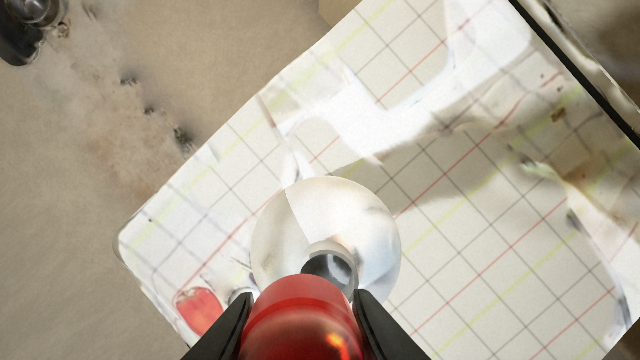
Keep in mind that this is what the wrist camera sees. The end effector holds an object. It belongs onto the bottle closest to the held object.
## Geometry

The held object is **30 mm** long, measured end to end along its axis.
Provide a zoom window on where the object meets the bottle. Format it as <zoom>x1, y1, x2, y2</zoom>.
<zoom>190, 160, 390, 360</zoom>
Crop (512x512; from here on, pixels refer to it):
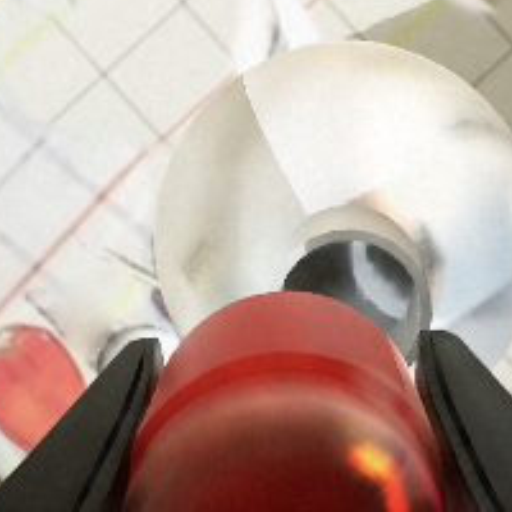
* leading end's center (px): (286, 419)
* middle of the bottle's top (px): (349, 311)
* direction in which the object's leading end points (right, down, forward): [-0.05, 0.02, 1.00]
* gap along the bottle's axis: 24.8 mm
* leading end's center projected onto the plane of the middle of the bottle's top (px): (298, 337)
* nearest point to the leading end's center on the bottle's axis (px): (349, 386)
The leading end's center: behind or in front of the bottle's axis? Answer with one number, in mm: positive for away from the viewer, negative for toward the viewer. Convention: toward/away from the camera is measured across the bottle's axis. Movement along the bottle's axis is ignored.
4.0
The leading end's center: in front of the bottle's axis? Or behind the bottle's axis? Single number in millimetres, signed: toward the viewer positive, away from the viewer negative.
-4.0
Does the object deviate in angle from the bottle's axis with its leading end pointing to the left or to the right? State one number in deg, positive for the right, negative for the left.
-3
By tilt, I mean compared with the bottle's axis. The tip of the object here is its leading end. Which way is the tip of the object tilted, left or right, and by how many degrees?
Left, 3 degrees
